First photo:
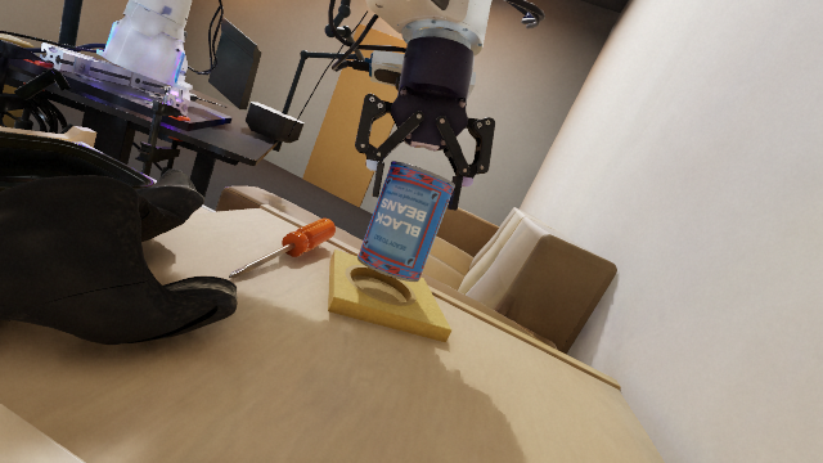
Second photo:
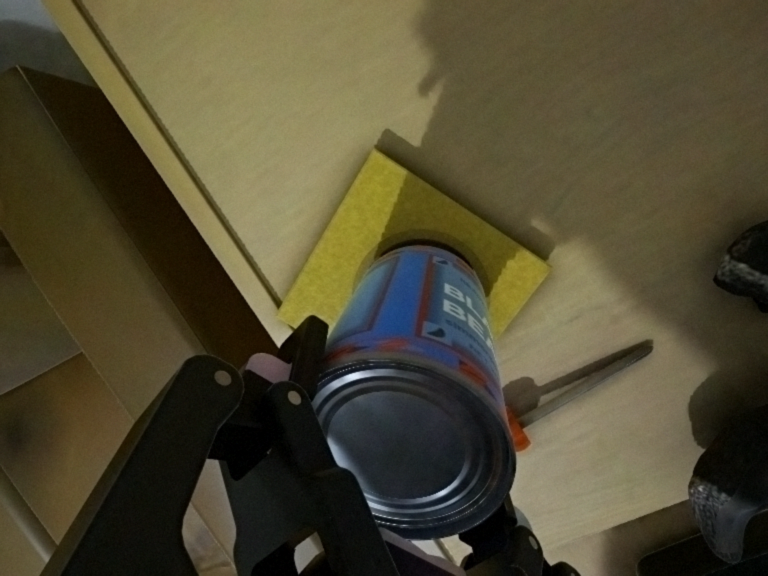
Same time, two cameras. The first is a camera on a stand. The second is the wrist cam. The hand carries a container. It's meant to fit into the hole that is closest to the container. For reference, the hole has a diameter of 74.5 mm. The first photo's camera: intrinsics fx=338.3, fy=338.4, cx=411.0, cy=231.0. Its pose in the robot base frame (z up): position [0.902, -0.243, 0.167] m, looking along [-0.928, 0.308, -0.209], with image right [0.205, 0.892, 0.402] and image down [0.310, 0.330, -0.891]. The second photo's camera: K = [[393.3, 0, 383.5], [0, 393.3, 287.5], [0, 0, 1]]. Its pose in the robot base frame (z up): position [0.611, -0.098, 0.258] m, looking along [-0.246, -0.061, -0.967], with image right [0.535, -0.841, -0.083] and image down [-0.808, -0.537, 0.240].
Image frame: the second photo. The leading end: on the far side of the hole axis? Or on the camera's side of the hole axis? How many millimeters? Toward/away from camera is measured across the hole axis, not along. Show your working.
The second photo: leading end at (420, 306), hole at (420, 298)
The first photo: leading end at (388, 269), hole at (381, 283)
Let g be the gap along the axis, d the offset away from the second photo's camera, and s the offset to the right in the second photo
s ≈ -0.2 mm
In the second photo it looks 4.8 mm out along the axis: 0.27 g + 0.96 d = 4.8
In the first photo it looks 17.9 mm out along the axis: 0.93 g + 0.23 d - 0.3 s = 17.9
Solving: g = 19.3 mm, d = -0.4 mm
Answer: 0.4 mm to the camera's side
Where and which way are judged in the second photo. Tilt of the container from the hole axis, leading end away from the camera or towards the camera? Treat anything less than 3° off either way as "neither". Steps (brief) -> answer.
If it were straight, the container would be seen about 17° from end-on
It's seen about 26° from end-on
Its back end leans 26 - 17 = 9° away from the camera, so its leading end points towards the camera
Answer: Towards
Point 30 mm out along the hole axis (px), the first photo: (391, 260)
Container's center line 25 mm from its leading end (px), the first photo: (395, 248)
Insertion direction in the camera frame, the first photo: [-0.40, 0.89, 0.21]
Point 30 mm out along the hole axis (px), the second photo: (420, 312)
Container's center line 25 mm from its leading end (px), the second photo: (416, 327)
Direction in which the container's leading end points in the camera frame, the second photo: [0.16, -0.38, 0.91]
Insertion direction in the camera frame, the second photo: [0.08, -0.24, 0.97]
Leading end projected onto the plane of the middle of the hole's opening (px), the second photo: (419, 297)
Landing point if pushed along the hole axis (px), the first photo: (381, 284)
